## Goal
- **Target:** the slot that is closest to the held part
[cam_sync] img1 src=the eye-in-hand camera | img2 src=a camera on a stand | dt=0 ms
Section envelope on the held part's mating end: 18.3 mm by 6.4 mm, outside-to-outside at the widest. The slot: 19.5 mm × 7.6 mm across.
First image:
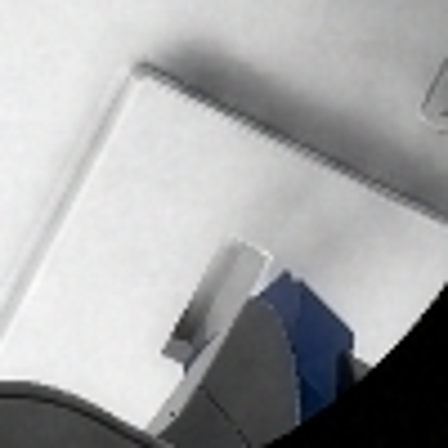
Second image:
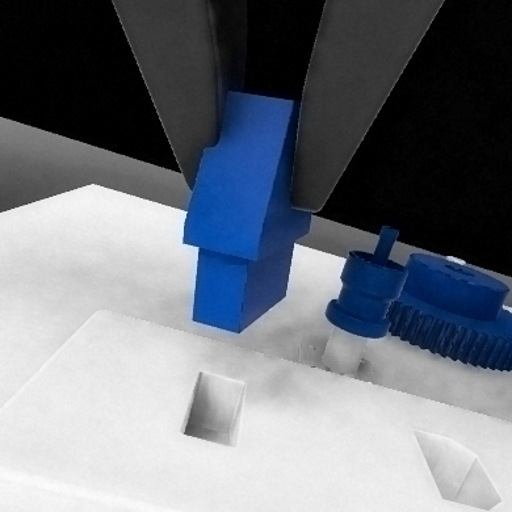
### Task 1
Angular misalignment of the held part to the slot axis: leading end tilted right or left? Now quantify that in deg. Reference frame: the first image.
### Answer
8 degrees right
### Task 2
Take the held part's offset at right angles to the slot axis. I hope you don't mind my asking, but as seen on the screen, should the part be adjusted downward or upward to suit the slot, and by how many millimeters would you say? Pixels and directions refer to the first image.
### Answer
Downward, 1.9 mm
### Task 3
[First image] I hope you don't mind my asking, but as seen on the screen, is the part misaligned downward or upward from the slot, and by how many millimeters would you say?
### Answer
Upward, 1.9 mm
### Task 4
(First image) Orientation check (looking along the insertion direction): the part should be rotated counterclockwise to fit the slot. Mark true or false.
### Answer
True
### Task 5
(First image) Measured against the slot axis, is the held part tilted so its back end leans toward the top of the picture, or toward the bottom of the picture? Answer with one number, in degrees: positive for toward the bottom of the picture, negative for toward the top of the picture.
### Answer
-2
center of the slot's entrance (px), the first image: [216, 305]
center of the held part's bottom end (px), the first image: [250, 333]
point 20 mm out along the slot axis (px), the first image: [255, 365]
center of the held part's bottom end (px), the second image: [243, 307]
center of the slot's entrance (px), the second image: [217, 404]
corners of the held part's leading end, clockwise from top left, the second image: [191, 320], [246, 286], [285, 296], [238, 333]
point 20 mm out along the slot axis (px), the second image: [254, 273]
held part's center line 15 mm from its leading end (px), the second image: [258, 195]
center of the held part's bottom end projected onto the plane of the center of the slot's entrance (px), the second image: [217, 397]
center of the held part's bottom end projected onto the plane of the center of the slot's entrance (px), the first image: [222, 292]
